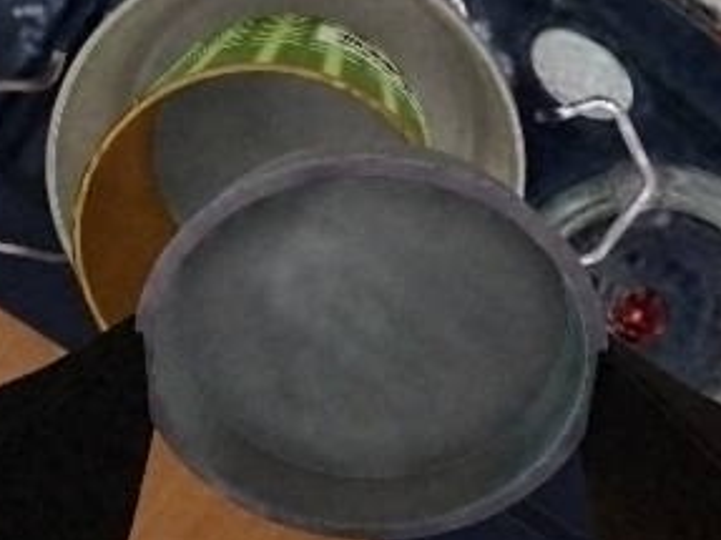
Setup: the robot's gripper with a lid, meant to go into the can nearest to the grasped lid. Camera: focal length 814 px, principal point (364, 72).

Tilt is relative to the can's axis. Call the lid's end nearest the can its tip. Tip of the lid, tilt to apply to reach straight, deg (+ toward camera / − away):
-8°
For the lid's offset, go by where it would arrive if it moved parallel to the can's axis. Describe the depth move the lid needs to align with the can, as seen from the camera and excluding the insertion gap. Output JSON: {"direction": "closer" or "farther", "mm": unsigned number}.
{"direction": "closer", "mm": 1.4}
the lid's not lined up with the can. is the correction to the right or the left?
to the left
